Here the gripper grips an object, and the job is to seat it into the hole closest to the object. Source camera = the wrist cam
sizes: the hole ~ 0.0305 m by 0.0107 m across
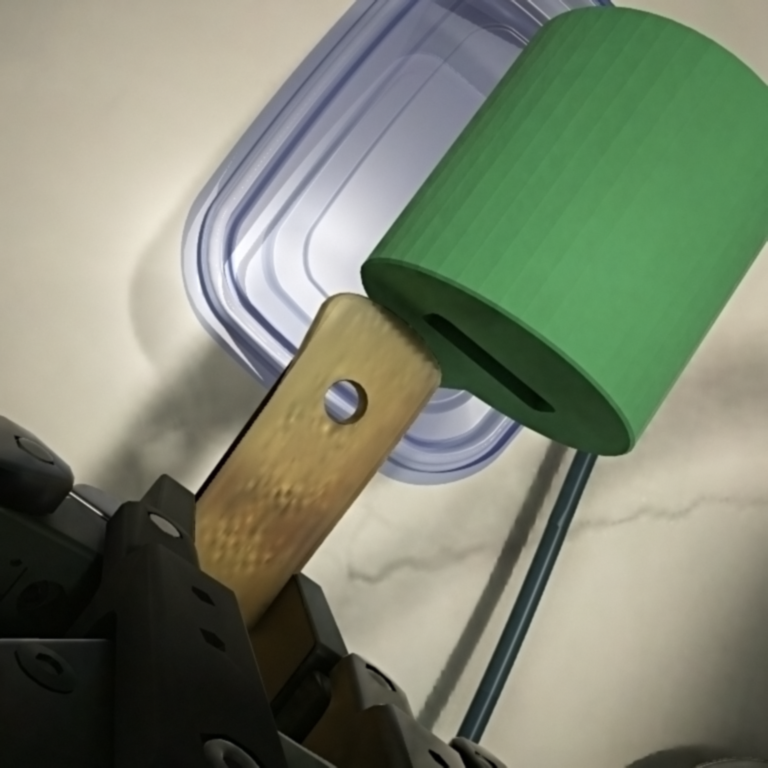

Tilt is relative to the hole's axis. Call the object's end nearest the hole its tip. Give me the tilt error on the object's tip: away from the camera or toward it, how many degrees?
Toward the camera, 3°
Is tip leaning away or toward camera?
toward
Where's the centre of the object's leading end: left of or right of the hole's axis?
left
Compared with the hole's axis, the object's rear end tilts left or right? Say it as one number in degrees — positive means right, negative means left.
-1
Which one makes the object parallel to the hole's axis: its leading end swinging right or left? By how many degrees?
left, 1°
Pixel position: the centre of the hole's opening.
(488, 364)
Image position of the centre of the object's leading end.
(400, 318)
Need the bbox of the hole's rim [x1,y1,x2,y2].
[418, 311, 560, 413]
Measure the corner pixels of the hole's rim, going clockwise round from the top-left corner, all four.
(418, 316), (438, 311), (560, 413), (534, 411)
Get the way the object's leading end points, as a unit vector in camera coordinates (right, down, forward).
[0.59, -0.80, 0.13]
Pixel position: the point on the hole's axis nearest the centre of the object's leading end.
(481, 375)
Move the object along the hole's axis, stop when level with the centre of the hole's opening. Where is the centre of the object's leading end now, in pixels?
(407, 308)
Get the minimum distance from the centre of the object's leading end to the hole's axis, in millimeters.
18.7 mm
